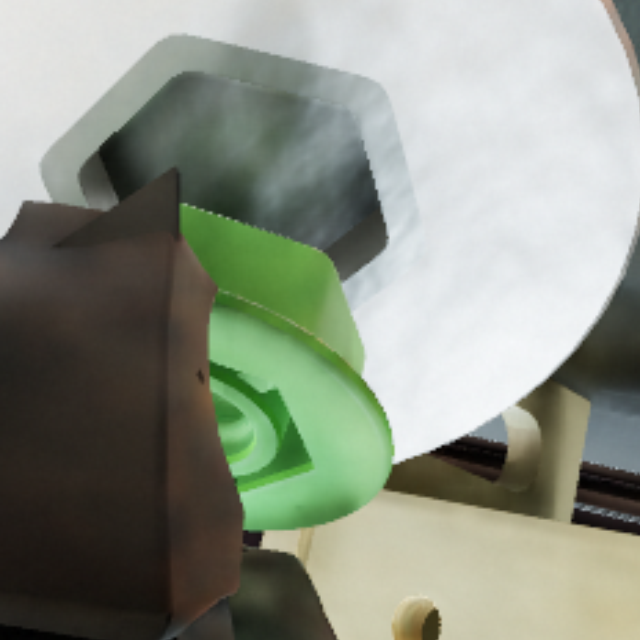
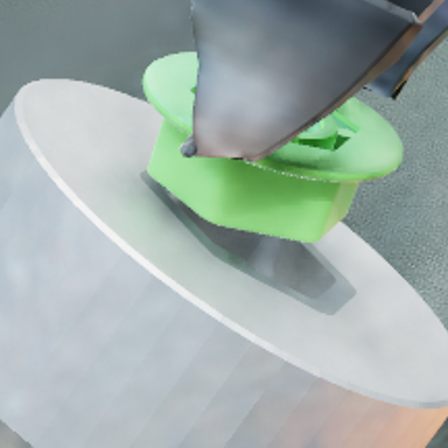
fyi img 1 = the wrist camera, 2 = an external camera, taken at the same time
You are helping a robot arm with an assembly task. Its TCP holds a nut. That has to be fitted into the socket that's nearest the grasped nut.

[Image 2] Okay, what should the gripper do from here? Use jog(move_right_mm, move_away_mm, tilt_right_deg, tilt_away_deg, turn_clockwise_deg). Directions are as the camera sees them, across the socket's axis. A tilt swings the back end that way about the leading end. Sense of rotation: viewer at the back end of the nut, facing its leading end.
jog(3.4, 5.4, 15, 8, 0)
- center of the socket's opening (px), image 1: [234, 209]
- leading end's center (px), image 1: [218, 305]
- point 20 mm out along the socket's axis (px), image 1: [215, 358]
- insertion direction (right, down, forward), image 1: [0.08, -0.57, 0.82]
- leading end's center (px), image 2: [248, 193]
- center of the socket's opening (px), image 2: [251, 234]
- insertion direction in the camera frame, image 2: [-0.59, 0.80, 0.11]
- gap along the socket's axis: 5.9 mm
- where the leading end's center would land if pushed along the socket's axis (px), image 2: [223, 229]
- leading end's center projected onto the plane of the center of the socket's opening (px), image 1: [223, 266]
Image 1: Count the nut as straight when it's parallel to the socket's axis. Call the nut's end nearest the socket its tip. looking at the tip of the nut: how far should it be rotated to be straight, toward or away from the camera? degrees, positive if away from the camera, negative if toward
+15°
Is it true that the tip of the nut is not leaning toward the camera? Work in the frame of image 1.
No
